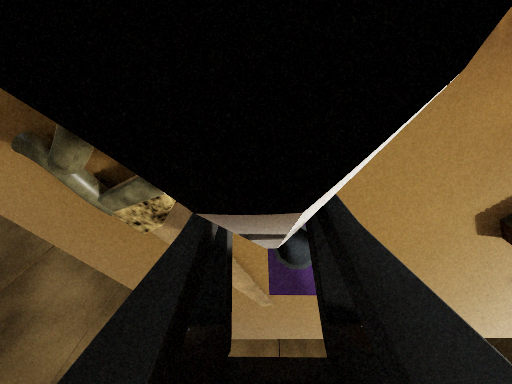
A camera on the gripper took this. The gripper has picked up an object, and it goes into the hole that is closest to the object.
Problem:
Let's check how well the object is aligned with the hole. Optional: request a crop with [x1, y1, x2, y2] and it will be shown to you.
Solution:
[190, 90, 370, 270]
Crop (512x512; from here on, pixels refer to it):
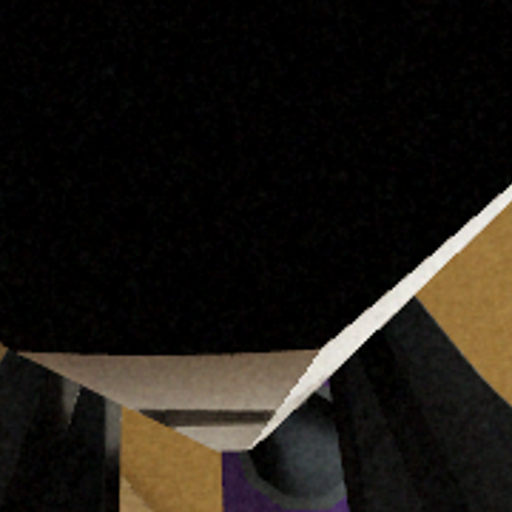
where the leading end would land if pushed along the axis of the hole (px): (231, 403)
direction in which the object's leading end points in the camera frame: [0.10, 0.34, 0.93]
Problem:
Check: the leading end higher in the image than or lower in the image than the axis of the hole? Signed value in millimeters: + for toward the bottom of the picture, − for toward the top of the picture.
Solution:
-13.9
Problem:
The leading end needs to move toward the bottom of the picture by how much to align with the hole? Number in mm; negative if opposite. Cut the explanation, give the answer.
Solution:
+13.9
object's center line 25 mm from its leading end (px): (228, 390)
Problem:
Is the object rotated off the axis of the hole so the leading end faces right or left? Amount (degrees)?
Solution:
4 deg left
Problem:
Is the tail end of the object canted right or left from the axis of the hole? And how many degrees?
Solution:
4 deg right
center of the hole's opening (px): (299, 440)
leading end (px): (230, 400)
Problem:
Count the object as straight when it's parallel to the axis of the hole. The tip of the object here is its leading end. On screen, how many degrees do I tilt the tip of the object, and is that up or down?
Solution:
7°, down
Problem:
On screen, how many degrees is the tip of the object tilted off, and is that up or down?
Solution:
7°, up
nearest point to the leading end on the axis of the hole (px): (300, 438)
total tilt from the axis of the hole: 8 deg
